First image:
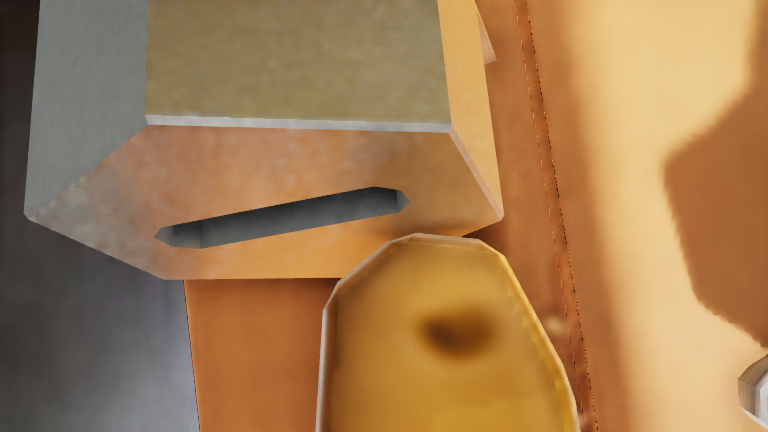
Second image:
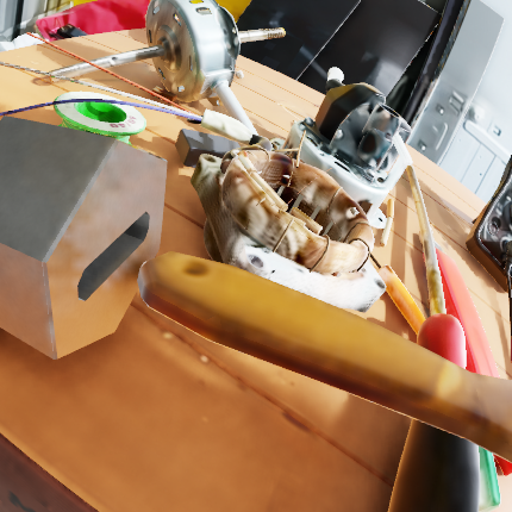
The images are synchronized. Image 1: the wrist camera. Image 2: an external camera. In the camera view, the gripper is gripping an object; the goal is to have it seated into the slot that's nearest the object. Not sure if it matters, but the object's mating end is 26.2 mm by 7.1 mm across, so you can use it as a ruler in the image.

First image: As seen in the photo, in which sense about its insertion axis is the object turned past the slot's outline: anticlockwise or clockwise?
clockwise
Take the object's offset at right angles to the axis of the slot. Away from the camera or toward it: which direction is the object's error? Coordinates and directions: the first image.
Away from the camera.
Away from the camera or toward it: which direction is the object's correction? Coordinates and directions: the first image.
Toward the camera.
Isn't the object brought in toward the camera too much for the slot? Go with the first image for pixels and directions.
No
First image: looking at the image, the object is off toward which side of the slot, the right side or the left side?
the right side
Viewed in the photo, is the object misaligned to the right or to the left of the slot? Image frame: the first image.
Right
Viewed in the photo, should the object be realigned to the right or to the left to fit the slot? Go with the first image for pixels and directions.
Left
